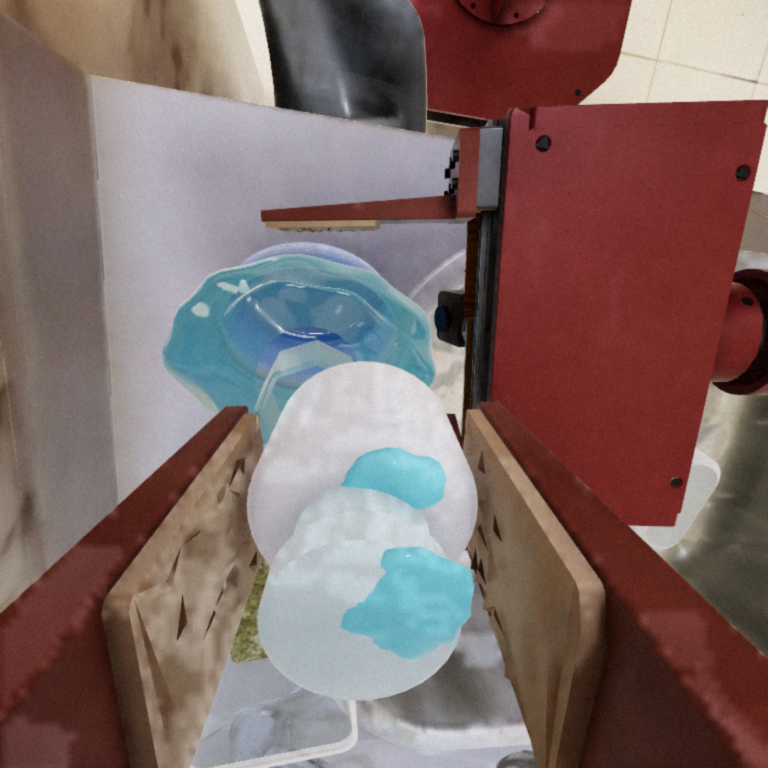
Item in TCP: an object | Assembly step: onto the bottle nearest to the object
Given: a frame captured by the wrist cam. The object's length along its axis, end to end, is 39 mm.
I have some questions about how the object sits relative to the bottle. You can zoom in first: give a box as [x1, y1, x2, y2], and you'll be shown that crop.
[130, 250, 540, 660]
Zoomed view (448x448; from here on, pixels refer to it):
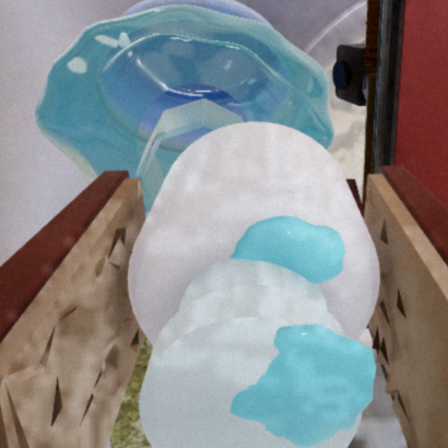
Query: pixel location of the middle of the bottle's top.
(200, 180)
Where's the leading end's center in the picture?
(256, 214)
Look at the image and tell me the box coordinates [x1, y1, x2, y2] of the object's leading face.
[159, 121, 351, 295]
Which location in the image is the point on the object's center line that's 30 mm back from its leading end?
(254, 345)
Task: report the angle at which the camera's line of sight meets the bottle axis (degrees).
21 deg
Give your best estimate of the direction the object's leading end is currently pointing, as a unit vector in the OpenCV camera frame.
[-0.04, -0.31, 0.95]
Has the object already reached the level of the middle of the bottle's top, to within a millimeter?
No
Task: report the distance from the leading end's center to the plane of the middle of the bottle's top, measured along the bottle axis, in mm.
21.0 mm
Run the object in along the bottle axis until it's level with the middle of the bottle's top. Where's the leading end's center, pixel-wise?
(244, 169)
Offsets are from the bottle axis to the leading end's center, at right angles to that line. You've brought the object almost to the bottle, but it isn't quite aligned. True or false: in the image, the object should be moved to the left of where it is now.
True
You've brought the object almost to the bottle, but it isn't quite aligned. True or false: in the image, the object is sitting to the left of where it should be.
False
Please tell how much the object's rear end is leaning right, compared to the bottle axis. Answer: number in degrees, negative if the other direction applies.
-7
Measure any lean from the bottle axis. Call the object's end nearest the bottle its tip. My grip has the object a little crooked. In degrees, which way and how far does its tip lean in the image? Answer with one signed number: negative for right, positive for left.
-7°
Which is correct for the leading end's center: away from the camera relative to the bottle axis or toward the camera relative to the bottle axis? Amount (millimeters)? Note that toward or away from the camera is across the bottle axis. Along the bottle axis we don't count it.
Toward, 1.1 mm
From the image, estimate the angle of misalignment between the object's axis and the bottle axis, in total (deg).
7 deg
